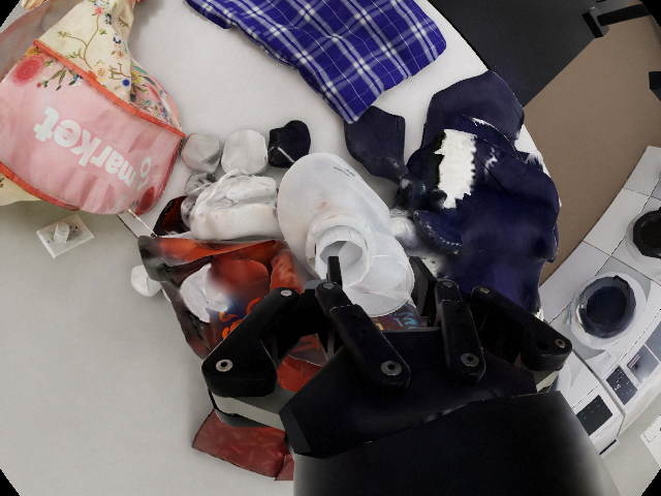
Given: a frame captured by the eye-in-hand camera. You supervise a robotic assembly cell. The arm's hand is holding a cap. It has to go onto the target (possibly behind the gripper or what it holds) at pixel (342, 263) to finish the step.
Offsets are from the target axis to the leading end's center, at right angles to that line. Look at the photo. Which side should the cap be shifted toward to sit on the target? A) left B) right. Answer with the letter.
A
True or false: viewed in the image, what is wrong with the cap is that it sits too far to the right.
True
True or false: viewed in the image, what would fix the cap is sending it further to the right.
False
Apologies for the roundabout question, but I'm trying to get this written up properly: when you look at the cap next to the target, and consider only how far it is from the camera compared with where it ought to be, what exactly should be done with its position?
Move it farther from the camera
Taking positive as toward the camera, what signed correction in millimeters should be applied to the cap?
-5 mm
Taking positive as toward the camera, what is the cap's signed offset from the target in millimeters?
+5 mm
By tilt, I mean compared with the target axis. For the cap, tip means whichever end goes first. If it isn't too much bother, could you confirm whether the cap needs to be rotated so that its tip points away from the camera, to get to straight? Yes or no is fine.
Yes
